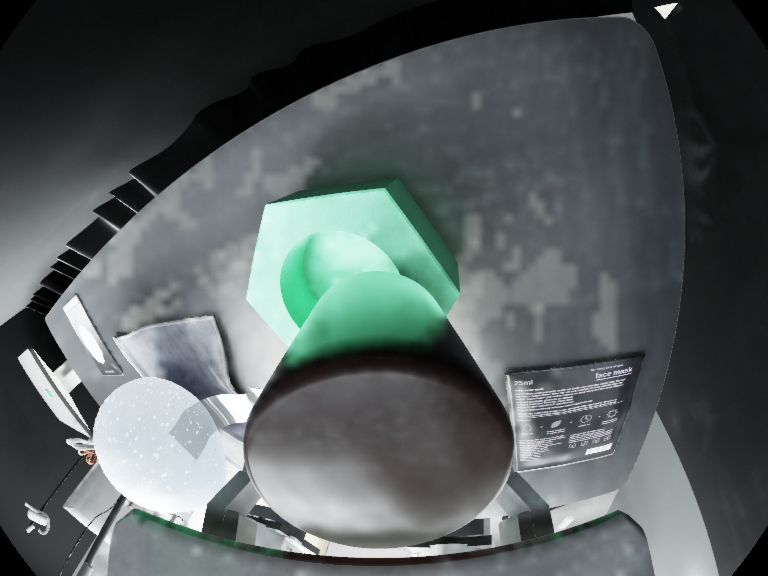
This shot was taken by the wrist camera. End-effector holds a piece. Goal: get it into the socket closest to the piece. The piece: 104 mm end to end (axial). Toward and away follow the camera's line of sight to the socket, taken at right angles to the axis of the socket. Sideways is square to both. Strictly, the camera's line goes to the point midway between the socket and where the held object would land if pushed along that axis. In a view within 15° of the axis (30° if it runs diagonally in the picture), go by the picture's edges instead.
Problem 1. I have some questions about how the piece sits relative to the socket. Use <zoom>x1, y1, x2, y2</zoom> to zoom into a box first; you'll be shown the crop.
<zoom>200, 150, 600, 550</zoom>
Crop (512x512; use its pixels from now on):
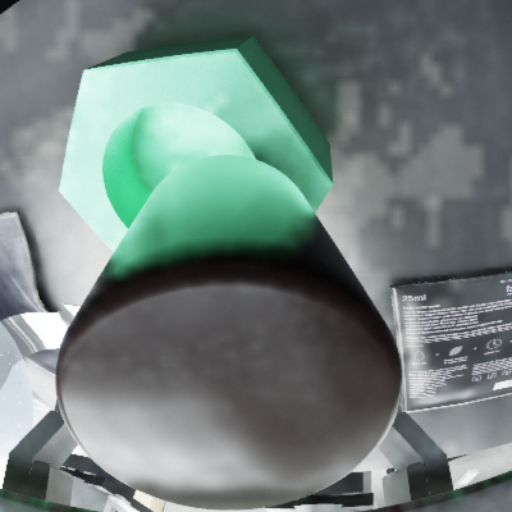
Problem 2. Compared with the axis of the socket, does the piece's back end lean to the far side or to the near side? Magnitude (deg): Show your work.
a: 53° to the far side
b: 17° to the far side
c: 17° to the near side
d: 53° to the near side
Leading end at (227, 247)
50 mm back along its center line: (228, 306)
If it were straight, that would be at (199, 330)
The difference has a component of 28.1 px to the near side
At about 1.92 px/mm, that's 28.1 / 1.92 = 14.6 mm
Its back end leans asin(14.6 / 50) = 17° that way, so its leading end points to the far side
Answer: c
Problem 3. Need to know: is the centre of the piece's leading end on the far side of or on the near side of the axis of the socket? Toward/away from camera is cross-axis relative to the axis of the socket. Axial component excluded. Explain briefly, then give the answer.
Leading end at (227, 247), socket at (178, 188)
Gap along the axis ≈ 20.8 mm
Pushed straight in, it lands at (235, 222)
Its miss has a component of 5.5 px to the far side
Scale that way ≈ 1.7 px/mm
Offset = 5.5 / 1.7 = 3.2 mm
Answer: far side
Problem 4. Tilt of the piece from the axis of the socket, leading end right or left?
left
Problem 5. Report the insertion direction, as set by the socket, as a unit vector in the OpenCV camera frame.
[0.18, -0.45, 0.88]
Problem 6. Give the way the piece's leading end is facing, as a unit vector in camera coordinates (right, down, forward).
[-0.02, -0.23, 0.97]
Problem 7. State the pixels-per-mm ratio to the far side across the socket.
1.7
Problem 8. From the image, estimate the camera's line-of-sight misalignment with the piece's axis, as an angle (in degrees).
24°
